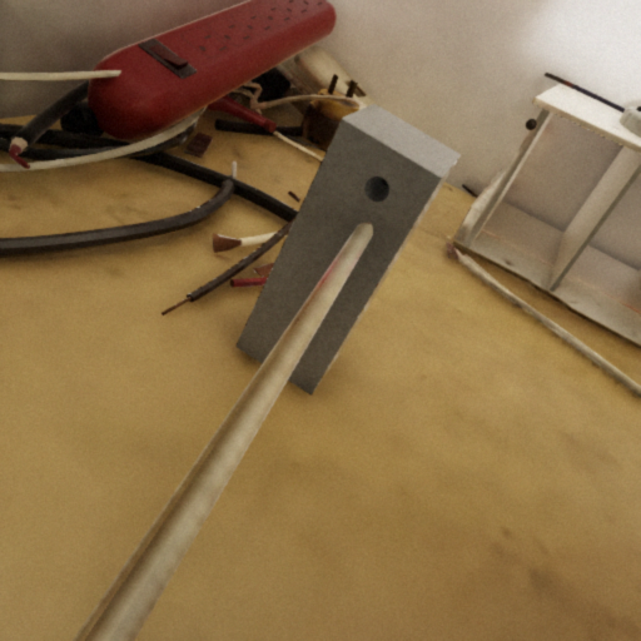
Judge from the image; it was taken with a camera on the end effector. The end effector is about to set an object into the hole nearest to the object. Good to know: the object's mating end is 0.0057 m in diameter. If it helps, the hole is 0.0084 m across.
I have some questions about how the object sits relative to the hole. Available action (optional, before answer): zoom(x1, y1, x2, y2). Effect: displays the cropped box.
zoom(270, 140, 420, 290)
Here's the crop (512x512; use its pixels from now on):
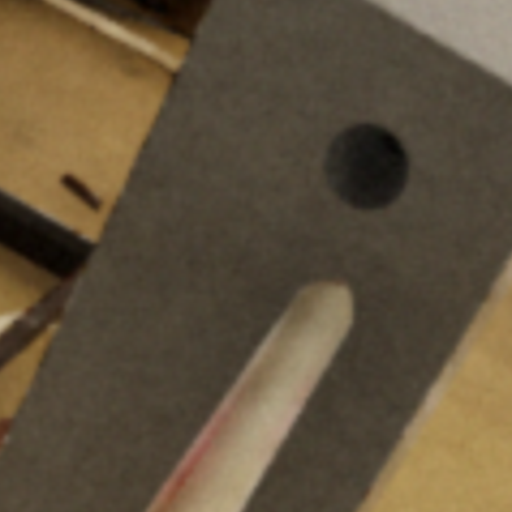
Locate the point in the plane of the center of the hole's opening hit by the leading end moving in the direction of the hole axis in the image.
(361, 263)
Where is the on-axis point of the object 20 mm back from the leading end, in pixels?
(295, 354)
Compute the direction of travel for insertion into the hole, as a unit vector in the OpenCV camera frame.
[0.35, -0.42, 0.83]
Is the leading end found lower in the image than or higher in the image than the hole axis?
lower
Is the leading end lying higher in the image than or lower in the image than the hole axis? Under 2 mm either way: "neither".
lower
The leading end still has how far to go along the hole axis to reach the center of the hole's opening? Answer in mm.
7.9 mm
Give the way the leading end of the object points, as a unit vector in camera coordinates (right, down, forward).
[0.26, -0.44, 0.86]
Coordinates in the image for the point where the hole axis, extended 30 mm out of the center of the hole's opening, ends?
(267, 253)
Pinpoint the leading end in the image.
(338, 286)
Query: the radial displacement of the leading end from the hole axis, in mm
9.6
